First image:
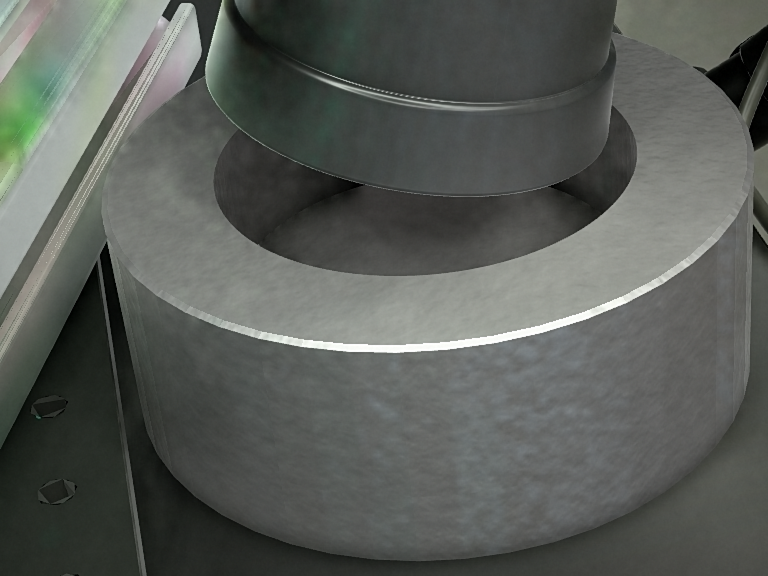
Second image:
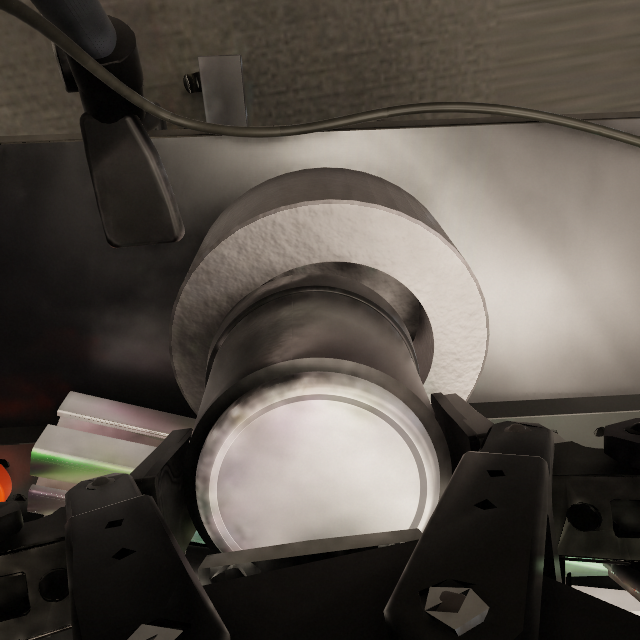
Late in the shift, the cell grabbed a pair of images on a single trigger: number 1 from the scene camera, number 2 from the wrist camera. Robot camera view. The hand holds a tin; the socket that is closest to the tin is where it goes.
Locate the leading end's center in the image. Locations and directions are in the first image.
(407, 96)
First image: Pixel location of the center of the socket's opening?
(423, 156)
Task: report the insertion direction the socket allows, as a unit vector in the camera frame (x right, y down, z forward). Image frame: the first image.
[0.09, 0.82, 0.56]
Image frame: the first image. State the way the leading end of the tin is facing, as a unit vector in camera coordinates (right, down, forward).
[-0.15, 0.84, 0.52]
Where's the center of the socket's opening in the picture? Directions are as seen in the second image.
(330, 357)
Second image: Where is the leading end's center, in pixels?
(312, 374)
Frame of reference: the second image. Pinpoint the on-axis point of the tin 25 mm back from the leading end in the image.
(312, 403)
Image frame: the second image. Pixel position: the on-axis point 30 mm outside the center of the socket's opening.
(334, 408)
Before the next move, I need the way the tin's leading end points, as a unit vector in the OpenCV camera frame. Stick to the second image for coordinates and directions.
[-0.02, -0.26, 0.96]
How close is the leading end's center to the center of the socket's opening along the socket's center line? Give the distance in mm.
9 mm
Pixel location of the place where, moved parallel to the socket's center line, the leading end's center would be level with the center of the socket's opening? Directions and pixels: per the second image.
(311, 360)
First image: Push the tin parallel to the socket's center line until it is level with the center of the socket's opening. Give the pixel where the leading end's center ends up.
(411, 139)
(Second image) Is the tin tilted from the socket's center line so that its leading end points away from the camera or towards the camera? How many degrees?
14.2° away
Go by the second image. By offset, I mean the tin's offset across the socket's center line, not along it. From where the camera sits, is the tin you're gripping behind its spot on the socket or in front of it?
Behind
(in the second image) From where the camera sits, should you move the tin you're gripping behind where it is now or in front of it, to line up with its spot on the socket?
In front
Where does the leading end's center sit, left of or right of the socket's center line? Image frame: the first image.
Left
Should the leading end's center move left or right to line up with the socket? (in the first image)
Right
